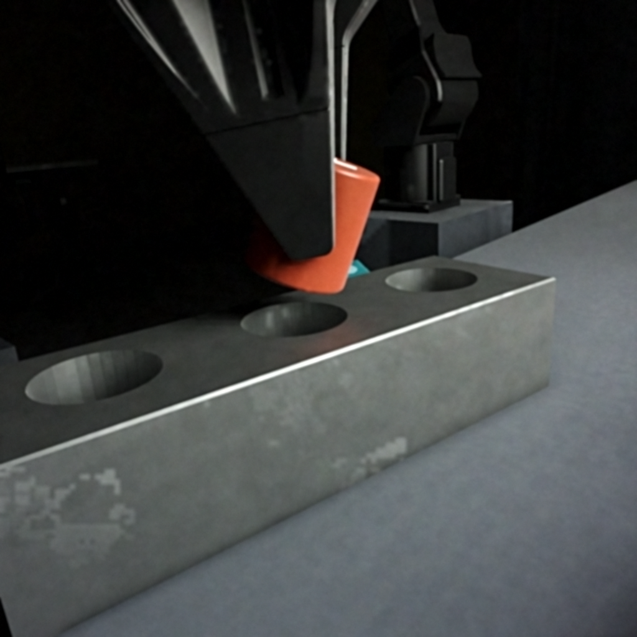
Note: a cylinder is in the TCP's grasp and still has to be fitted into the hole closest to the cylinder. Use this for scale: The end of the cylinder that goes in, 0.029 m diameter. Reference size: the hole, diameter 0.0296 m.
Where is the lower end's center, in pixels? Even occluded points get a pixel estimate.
(294, 273)

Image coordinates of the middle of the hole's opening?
(294, 318)

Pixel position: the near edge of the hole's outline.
(295, 336)

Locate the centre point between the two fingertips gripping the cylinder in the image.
(317, 245)

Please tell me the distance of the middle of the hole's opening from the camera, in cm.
15.9 cm

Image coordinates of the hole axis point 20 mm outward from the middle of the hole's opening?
(288, 246)

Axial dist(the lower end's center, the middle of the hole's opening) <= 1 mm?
no

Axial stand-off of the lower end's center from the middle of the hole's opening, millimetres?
11.2 mm

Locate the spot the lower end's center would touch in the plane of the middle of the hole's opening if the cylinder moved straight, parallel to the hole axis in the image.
(297, 311)

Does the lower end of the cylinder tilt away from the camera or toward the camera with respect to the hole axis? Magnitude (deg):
away, 4°

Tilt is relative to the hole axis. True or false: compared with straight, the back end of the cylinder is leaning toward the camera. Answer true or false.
true

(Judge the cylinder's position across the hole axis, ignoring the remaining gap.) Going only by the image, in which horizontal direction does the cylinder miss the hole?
Rightward

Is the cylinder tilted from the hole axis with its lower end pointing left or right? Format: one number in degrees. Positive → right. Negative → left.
-22

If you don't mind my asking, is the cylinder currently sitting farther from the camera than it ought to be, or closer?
farther

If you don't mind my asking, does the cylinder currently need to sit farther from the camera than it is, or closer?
closer
